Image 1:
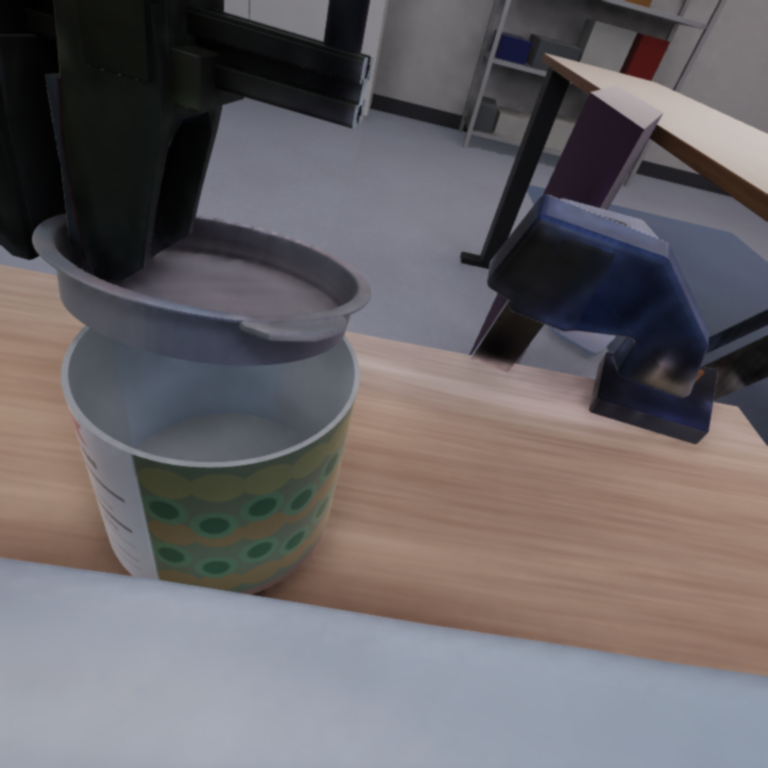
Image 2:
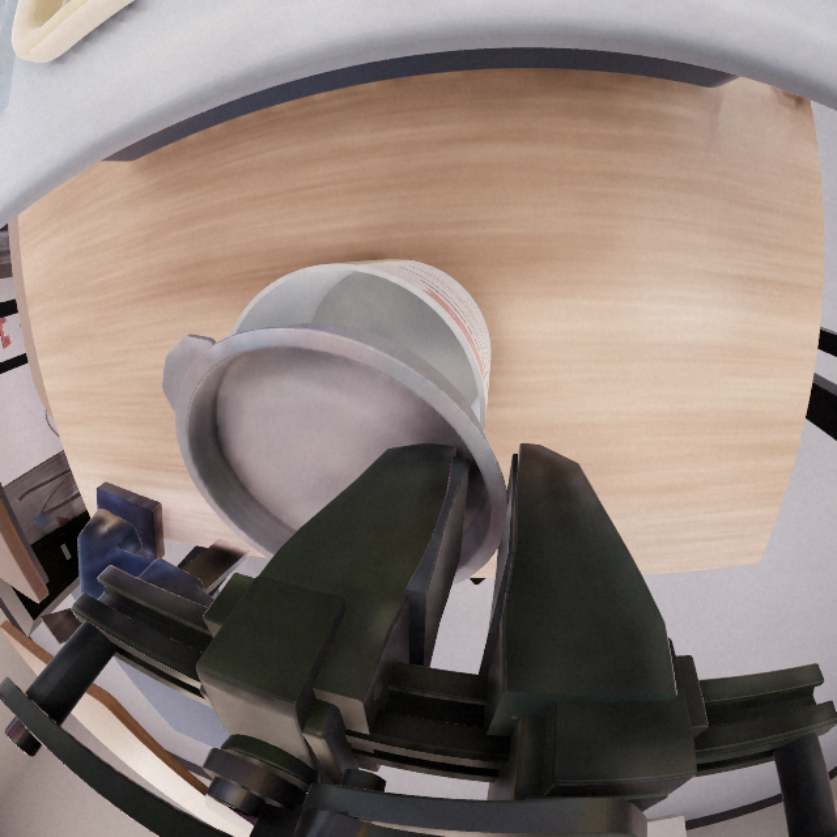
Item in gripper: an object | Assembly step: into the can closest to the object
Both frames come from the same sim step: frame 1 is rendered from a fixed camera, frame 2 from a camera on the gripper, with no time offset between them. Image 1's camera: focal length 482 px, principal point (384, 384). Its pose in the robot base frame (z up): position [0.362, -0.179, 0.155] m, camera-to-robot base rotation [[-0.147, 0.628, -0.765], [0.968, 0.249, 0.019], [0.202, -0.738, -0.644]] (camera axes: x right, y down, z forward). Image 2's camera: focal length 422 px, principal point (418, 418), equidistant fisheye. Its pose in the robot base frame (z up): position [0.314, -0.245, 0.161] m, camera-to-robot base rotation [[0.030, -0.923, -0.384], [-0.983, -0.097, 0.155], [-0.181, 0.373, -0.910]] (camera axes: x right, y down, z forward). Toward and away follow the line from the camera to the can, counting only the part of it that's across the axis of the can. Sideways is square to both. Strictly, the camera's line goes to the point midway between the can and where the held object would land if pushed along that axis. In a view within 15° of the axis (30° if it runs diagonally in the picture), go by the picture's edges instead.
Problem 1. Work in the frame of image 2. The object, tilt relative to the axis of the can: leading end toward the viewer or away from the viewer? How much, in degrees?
Toward, 11°
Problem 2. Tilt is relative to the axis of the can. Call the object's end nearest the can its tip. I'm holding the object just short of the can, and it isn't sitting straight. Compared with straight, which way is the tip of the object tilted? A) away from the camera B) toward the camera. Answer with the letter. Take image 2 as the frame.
B
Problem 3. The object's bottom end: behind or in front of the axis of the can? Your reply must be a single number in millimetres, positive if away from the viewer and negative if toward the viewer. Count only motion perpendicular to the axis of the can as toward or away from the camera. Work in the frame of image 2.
+2.5
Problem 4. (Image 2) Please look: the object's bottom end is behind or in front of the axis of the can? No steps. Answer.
Behind
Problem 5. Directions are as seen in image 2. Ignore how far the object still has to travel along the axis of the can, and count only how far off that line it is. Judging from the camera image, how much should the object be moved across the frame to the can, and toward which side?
7.3 mm toward the left
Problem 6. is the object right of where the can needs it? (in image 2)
yes
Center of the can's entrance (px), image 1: (223, 357)
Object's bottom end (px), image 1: (216, 300)
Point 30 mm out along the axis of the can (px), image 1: (222, 234)
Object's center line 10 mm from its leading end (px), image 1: (221, 257)
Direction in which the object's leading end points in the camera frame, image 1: [-0.25, 0.85, 0.46]
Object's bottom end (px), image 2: (342, 460)
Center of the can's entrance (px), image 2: (339, 410)
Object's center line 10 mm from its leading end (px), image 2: (324, 495)
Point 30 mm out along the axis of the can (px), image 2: (275, 478)
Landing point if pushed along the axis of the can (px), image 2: (358, 439)
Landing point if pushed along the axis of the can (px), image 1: (217, 337)
